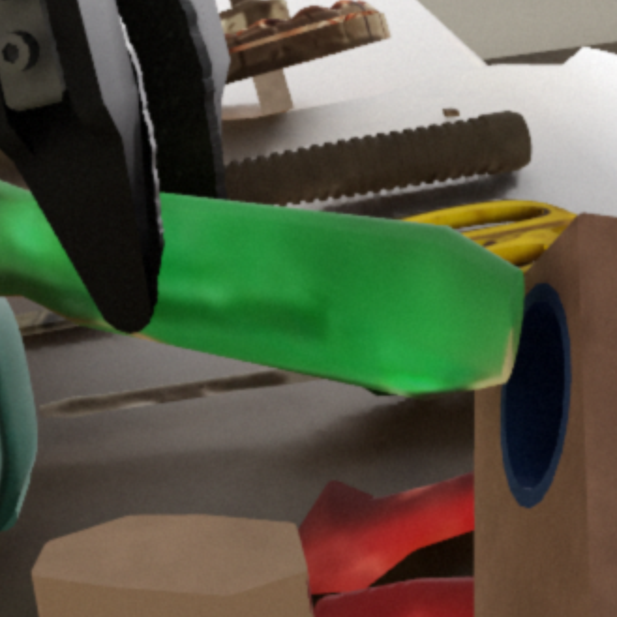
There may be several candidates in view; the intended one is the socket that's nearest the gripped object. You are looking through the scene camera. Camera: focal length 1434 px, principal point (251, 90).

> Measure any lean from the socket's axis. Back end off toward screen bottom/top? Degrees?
Toward screen top, 2°

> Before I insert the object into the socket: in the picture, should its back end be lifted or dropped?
Dropped

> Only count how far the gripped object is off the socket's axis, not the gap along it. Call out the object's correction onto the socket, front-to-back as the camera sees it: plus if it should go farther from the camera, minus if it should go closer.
+2 mm

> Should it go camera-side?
No.
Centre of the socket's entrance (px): (533, 393)
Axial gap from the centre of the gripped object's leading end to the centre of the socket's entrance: 4 mm

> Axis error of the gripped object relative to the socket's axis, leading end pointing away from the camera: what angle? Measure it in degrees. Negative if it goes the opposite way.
-26

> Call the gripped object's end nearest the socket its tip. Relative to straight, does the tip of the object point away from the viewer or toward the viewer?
toward
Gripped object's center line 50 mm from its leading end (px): (185, 273)
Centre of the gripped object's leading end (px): (513, 325)
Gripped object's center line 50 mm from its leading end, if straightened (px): (158, 281)
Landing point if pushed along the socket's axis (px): (543, 329)
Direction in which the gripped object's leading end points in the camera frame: [0.93, 0.10, -0.35]
